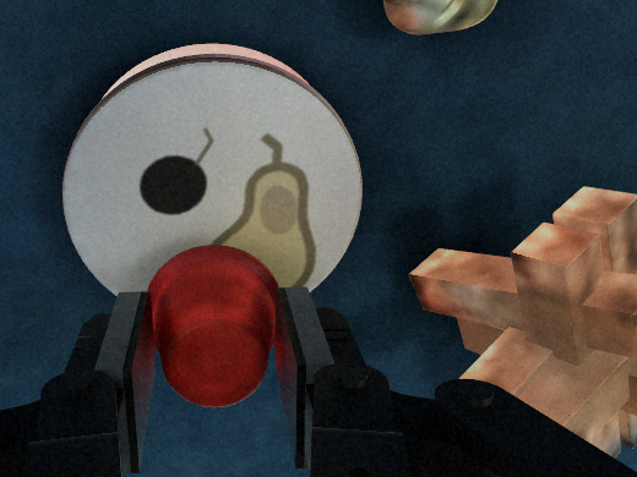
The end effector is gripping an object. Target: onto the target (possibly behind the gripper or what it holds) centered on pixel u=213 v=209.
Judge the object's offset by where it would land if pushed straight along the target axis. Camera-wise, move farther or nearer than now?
Nearer

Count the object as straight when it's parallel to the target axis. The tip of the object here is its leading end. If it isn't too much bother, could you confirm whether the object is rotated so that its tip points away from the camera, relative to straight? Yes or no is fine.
Yes

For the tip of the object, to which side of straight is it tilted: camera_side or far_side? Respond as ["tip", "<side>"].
["tip", "far_side"]

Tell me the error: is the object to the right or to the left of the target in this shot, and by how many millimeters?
To the left, 1.2 millimeters
